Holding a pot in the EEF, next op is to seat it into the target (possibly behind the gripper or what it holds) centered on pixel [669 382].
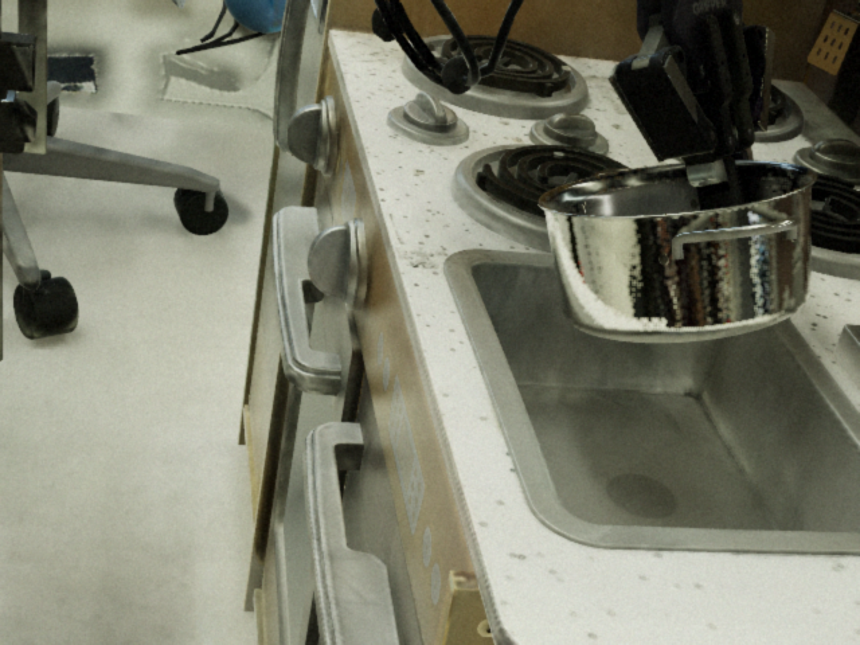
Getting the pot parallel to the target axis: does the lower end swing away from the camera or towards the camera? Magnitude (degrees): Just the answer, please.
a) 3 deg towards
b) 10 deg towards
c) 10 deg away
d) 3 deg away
c
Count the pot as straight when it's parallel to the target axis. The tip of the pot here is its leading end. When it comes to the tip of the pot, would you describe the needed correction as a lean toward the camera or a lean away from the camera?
Away
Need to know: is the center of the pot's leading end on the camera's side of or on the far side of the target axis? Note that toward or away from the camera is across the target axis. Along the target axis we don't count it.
Far side
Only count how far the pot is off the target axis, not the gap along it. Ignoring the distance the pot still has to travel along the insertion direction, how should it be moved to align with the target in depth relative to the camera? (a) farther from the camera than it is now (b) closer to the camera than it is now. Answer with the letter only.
b
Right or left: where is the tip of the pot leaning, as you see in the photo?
right
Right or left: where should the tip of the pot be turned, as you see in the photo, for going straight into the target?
left
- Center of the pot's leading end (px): [685, 314]
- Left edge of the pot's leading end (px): [578, 319]
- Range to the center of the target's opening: 70.7 cm
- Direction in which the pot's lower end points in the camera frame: [0.12, 0.96, 0.25]
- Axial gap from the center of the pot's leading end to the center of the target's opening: 2.88 cm
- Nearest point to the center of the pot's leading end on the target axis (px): [684, 330]
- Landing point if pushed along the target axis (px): [670, 364]
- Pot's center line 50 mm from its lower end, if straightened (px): [712, 221]
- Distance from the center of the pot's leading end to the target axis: 1.75 cm
